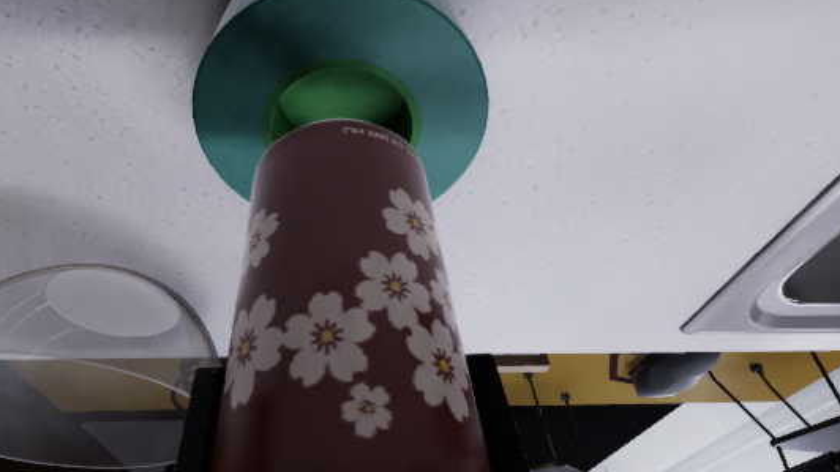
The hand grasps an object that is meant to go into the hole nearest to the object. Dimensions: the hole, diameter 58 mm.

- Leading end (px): (339, 168)
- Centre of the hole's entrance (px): (341, 132)
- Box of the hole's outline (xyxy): [270, 68, 412, 184]
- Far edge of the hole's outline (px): (342, 185)
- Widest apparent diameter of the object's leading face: 135 px
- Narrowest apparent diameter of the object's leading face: 94 px
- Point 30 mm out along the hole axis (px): (342, 182)
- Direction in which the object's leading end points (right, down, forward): [-0.04, -0.75, 0.66]
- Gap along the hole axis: 29.3 mm
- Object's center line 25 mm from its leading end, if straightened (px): (339, 221)
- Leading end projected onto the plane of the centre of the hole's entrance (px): (339, 121)
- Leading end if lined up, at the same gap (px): (342, 180)
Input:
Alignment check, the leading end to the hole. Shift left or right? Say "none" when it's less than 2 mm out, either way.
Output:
none
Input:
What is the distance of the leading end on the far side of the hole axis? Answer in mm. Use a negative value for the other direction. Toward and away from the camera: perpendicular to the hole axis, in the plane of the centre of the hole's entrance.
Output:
-5.7
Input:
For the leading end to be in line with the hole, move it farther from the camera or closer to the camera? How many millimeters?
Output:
5.7 mm farther
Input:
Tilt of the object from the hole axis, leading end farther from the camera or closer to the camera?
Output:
Closer
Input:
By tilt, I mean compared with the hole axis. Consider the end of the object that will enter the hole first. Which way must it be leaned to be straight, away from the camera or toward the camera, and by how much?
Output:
Away from the camera, 5°
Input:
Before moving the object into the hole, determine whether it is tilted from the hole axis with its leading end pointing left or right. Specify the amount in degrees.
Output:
1° left
